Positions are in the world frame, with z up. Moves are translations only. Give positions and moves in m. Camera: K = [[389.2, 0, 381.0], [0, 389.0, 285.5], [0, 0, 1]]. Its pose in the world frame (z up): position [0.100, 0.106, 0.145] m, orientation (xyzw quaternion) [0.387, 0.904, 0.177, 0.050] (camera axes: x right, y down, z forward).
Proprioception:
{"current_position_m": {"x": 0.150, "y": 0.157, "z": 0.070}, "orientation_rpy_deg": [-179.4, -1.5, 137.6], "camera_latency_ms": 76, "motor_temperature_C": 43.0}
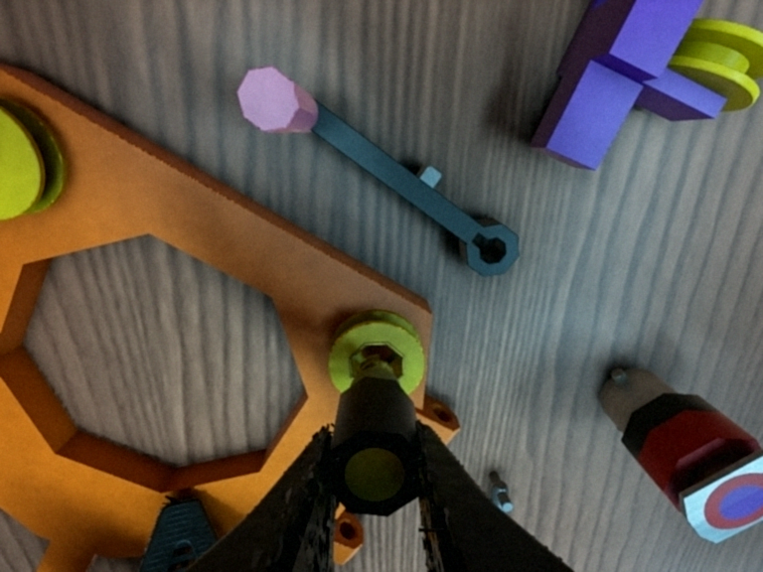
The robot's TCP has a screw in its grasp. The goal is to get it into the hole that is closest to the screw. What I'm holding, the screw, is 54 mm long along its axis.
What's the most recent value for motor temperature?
43.0 C
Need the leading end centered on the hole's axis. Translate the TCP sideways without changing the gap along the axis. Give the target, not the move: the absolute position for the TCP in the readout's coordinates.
{"x": 0.150, "y": 0.157, "z": 0.070}
